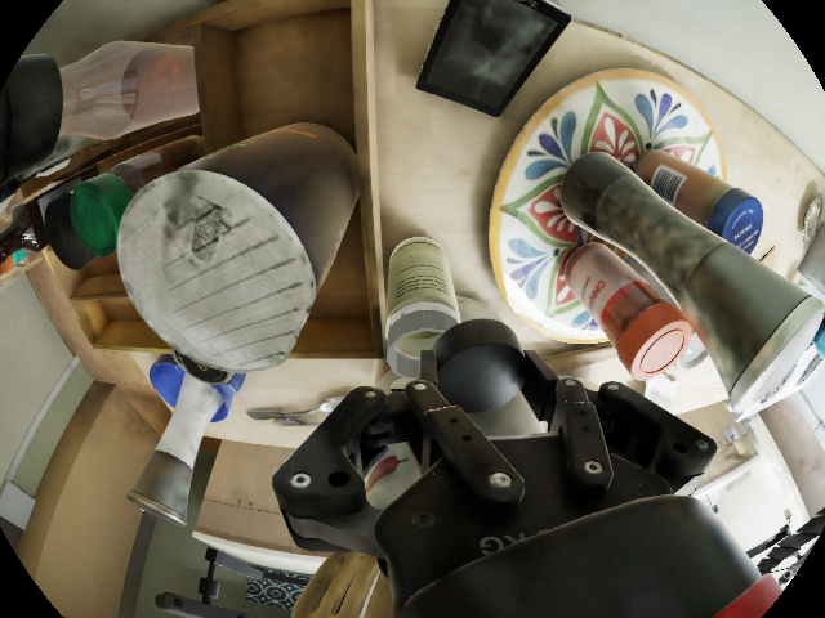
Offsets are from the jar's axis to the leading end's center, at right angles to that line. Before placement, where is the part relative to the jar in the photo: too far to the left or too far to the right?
It's too far to the right.
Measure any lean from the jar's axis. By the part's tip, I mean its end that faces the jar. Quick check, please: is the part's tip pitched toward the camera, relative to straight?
No
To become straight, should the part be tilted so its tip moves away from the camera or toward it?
It should be tilted so its tip moves toward the camera.
